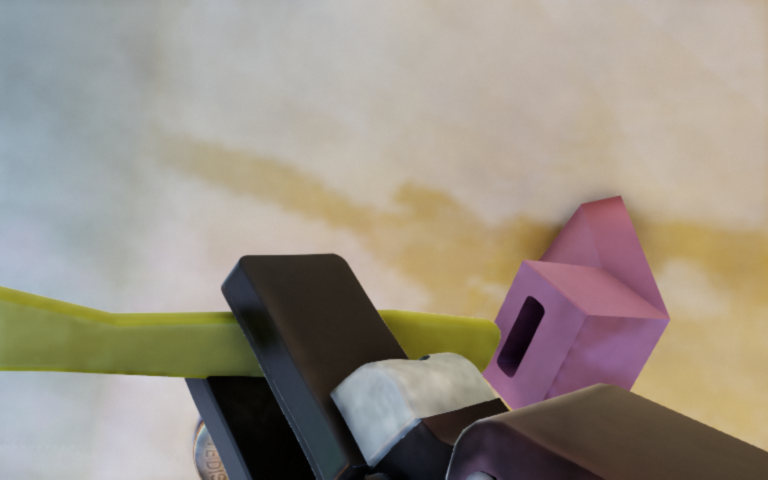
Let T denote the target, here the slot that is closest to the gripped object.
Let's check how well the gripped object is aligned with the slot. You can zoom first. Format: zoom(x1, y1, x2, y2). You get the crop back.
zoom(400, 220, 660, 480)
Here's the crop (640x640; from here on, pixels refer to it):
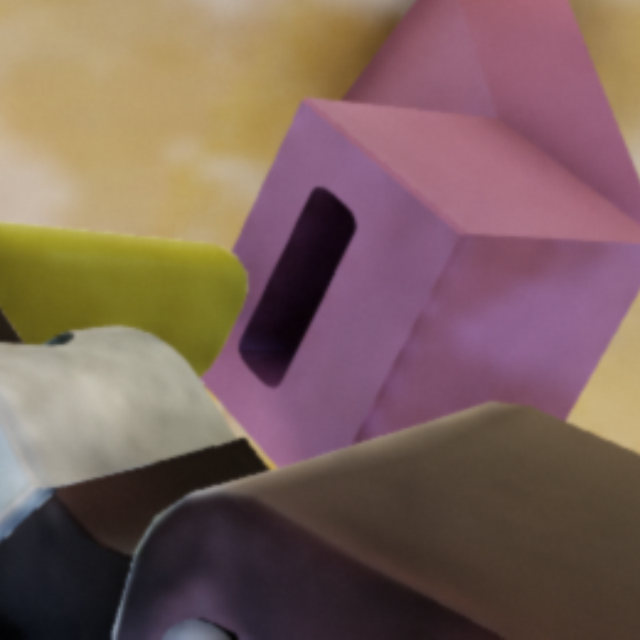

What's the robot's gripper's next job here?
Tilt the gripped object's tail end 5 degrees to the far side, pivoting on its leading end. Shift the gripped object 3.1 mm toward the top of the picture and 2.6 mm to the far side. Then push it straight in.

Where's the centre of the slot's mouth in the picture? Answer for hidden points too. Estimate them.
[295, 288]

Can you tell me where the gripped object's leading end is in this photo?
[225, 322]

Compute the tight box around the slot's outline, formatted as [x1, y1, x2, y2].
[238, 187, 356, 388]

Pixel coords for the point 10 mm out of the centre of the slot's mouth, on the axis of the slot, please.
[211, 286]

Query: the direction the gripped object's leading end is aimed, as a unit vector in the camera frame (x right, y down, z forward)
[0.78, 0.12, 0.61]

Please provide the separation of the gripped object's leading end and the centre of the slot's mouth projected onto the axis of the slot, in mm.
10.8 mm

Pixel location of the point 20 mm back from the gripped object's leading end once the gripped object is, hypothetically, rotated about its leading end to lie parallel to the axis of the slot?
[35, 320]

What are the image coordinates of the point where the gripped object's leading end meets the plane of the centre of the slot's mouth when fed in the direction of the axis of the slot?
[316, 323]

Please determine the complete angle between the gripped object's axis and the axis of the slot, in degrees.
5 degrees
